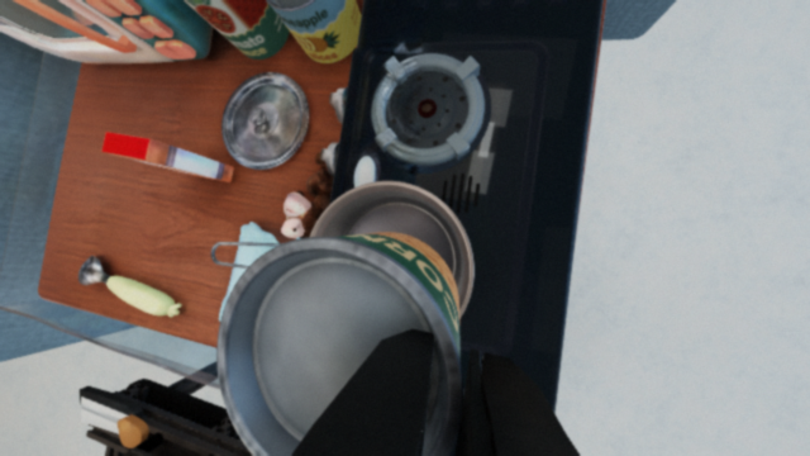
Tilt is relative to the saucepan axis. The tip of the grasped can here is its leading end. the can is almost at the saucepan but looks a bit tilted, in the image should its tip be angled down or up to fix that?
its tip should be angled down.
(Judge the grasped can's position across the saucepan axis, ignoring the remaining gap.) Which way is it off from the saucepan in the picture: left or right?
Right
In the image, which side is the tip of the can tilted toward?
Right
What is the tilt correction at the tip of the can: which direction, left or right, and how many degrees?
Left, 3°
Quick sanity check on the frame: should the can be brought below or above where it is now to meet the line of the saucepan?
Above
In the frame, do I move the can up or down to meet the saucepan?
up
